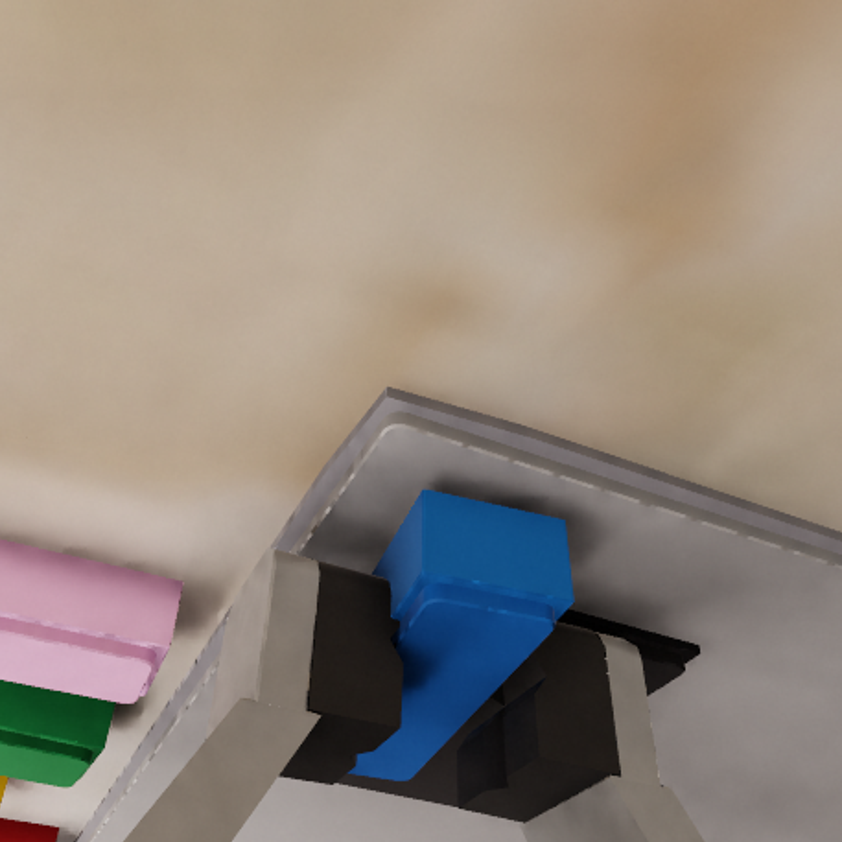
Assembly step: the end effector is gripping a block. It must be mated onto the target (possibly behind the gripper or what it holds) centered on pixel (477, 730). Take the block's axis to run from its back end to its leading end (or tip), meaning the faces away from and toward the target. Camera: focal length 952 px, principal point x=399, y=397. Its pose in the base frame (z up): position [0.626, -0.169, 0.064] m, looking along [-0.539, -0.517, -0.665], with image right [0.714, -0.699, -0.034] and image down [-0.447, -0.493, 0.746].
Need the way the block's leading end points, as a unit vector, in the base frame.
[-0.01, 0.01, -1.00]

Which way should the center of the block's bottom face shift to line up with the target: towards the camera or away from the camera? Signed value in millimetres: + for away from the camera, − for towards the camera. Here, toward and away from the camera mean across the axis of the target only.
35.2

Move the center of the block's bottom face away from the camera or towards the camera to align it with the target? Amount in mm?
Away, 35.2 mm

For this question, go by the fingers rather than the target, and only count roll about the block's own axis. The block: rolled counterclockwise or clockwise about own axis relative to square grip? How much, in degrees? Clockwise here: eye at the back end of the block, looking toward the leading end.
Counterclockwise, 6.0 degrees

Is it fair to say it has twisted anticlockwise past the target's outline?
Yes

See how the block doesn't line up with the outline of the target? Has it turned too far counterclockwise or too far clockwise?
counterclockwise

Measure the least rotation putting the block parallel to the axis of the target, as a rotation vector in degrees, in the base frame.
[0, 0, 0]

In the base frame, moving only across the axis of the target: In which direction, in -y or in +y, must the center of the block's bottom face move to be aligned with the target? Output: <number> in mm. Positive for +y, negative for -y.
-31.4
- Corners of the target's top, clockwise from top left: x=307, y=779, x=489, y=614, x=694, y=669, x=469, y=811
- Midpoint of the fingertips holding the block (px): x=433, y=607
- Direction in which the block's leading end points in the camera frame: [0.02, -0.75, 0.67]
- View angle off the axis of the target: 67.5 degrees
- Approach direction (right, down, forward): [0.03, -0.75, 0.66]

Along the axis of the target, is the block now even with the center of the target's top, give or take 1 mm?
Yes
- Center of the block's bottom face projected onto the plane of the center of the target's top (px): x=418, y=611
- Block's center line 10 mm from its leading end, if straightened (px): x=416, y=692
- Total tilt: 0.6 degrees
